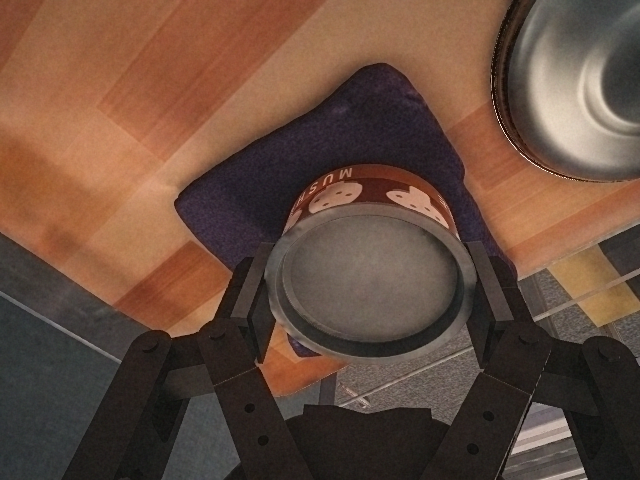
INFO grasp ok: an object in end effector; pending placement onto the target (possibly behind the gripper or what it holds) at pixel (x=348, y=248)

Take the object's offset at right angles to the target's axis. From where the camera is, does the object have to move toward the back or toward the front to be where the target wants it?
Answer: back
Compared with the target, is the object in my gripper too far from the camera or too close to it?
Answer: It's too close to the camera.
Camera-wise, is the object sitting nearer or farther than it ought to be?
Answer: nearer
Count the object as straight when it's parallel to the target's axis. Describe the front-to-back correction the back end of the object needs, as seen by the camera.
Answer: Leaning away from the camera
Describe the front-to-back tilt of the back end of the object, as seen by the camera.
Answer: Leaning toward the camera
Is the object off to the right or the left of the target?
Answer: It's off to the right.
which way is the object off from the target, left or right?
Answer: right
